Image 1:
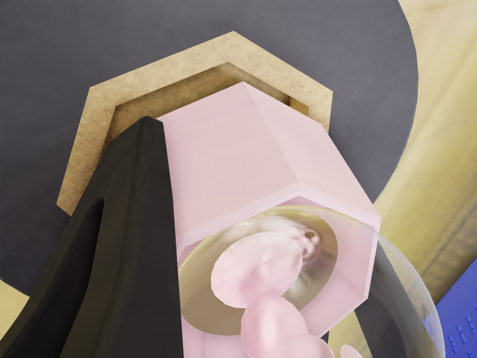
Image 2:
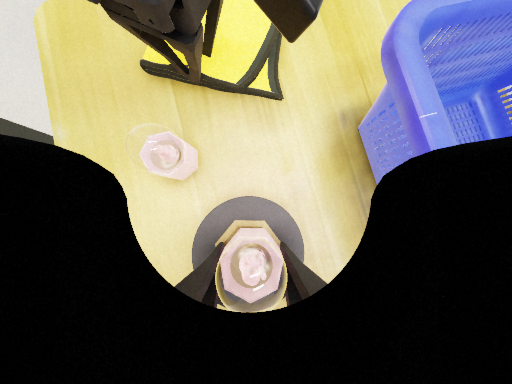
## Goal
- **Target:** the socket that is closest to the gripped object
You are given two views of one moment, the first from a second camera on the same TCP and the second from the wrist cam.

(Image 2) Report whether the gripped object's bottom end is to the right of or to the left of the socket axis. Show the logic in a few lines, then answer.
Leading end at (252, 254), socket at (249, 252)
Gap along the axis ≈ 4.5 mm
Pushed straight in, it lands at (251, 252)
Its miss has a component of 2.9 px right
Scale that way ≈ 1.08 px/mm
Offset = 2.9 / 1.08 = 2.7 mm
Answer: right
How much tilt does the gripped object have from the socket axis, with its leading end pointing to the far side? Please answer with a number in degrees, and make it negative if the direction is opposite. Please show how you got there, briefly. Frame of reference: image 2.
If it were straight, the gripped object would be seen about 17° from end-on
It's seen about 14° from end-on
Its back end leans 17 - 14 = 3° to the near side, so its leading end points to the far side
Answer: +3
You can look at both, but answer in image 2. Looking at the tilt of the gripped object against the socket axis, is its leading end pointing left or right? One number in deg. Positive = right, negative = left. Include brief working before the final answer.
Leading end at (252, 254)
50 mm back along its center line: (252, 276)
If it were straight, that would be at (253, 282)
The difference has a component of 1.3 px left
At about 1.76 px/mm, that's 1.3 / 1.76 = 0.7 mm
Its back end leans asin(0.7 / 50) = 1° that way, so its leading end points right
Answer: +1
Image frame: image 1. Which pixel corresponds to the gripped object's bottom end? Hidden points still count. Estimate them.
(221, 187)
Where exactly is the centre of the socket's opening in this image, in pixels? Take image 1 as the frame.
(206, 170)
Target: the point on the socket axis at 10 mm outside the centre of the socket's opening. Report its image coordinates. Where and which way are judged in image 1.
(219, 200)
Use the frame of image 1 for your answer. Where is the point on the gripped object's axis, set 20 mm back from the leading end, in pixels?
(253, 249)
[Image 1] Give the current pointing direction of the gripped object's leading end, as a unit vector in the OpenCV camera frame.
[-0.33, -0.57, 0.76]
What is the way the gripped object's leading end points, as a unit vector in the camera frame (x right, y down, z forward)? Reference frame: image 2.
[-0.03, 0.15, 0.99]
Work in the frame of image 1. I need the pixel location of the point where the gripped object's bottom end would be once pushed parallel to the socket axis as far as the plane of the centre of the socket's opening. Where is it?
(215, 175)
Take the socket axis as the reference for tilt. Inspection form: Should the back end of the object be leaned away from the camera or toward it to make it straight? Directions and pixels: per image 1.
The back end should be leaned 3° away from the camera.
